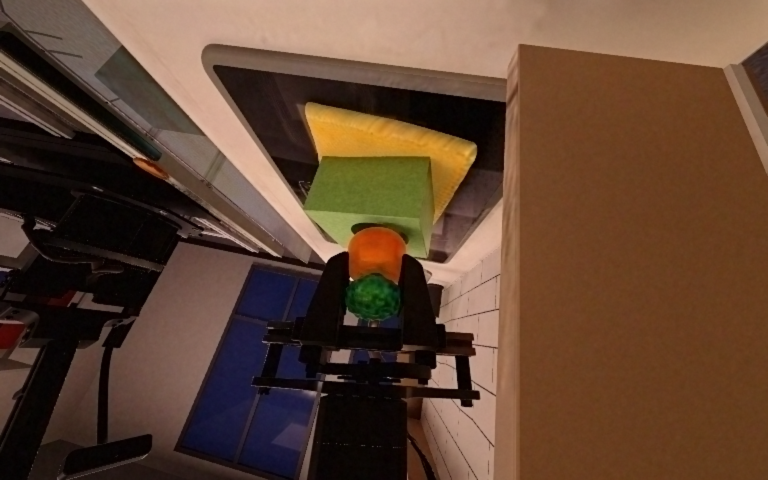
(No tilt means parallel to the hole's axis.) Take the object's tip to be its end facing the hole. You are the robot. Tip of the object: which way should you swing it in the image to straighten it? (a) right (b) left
a
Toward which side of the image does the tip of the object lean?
Left
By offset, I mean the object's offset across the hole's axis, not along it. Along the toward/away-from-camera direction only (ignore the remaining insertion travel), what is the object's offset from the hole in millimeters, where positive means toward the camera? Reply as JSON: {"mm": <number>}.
{"mm": 7}
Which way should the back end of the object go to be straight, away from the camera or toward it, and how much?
Away from the camera, 21 degrees.
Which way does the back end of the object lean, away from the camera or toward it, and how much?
Toward the camera, 21 degrees.
